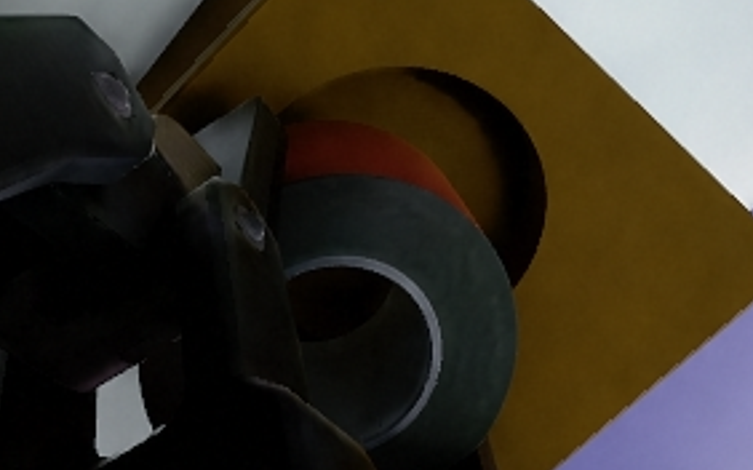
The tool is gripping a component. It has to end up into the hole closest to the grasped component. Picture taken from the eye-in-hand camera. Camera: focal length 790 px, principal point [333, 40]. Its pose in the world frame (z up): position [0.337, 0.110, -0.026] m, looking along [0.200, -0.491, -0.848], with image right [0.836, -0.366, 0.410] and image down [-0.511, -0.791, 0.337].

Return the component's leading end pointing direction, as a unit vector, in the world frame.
[0.19, -0.29, -0.94]

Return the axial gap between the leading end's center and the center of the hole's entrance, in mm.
5.6 mm

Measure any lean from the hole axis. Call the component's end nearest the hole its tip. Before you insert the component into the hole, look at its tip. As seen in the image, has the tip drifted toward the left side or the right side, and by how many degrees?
The left side, 7 degrees

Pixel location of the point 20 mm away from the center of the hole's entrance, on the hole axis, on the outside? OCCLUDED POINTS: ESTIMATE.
[401, 279]

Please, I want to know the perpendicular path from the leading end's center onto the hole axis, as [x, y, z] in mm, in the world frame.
[13.6, 1.4, 4.3]

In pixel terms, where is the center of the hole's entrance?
[391, 215]

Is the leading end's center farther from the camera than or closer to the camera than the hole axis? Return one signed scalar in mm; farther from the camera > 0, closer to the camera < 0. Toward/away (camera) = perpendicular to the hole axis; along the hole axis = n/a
5.9

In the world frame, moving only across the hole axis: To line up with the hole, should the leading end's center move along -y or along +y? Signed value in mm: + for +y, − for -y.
1.4

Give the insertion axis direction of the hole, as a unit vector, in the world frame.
[0.32, -0.27, -0.91]

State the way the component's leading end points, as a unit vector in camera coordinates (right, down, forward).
[-0.12, -0.19, 0.98]

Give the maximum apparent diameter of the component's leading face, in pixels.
317 px

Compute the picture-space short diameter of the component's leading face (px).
283 px

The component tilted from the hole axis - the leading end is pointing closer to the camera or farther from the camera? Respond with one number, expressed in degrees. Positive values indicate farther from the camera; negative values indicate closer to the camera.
4

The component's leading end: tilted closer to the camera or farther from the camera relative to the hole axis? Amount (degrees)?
farther, 4°

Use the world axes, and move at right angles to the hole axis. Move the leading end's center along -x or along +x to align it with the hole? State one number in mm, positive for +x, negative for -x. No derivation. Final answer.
13.6

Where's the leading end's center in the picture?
[316, 268]

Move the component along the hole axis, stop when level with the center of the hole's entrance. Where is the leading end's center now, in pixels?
[317, 251]

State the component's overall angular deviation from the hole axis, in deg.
8°

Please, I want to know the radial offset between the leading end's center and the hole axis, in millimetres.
14.3 mm
